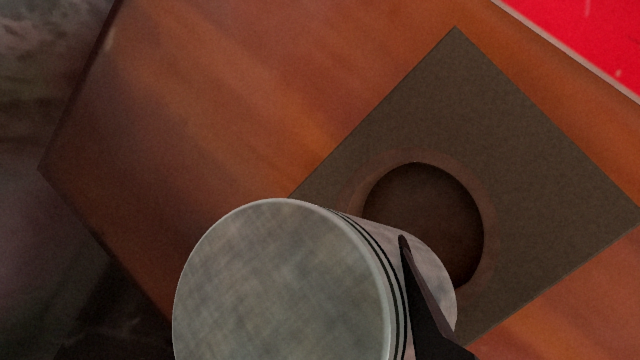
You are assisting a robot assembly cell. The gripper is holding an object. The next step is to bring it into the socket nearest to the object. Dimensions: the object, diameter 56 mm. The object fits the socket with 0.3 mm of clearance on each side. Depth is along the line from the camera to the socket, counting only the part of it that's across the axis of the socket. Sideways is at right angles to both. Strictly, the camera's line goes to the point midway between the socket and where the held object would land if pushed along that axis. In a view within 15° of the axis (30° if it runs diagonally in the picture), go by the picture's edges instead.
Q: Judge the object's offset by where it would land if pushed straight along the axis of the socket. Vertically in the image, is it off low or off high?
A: Low

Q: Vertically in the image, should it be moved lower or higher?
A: Higher

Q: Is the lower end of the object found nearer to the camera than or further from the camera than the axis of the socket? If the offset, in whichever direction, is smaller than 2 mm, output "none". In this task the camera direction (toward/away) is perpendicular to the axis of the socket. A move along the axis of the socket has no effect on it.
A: Further

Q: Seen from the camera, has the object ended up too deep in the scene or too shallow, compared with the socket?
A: Too deep

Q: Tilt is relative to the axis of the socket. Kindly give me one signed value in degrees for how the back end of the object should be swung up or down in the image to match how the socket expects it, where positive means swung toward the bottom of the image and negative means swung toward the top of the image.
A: +9°

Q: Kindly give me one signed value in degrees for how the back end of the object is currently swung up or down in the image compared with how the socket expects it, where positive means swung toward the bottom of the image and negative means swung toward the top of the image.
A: -9°

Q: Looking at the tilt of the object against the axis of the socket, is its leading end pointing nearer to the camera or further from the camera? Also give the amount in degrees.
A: Further, 8°

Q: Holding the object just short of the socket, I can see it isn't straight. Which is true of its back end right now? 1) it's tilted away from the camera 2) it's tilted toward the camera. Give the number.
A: 2

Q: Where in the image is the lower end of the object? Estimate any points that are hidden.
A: (373, 307)

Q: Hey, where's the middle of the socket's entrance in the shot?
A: (409, 233)

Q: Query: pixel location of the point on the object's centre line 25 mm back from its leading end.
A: (345, 311)

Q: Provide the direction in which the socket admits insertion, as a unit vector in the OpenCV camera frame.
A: [0.47, -0.03, 0.88]

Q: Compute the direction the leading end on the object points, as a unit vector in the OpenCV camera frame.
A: [0.43, 0.17, 0.89]

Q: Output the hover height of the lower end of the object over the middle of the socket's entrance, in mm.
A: 32.1 mm

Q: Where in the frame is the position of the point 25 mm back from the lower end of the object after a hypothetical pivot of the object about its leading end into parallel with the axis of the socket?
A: (342, 328)

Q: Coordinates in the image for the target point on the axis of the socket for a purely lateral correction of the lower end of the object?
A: (380, 245)

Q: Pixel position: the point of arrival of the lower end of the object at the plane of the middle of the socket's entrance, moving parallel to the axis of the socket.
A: (404, 286)
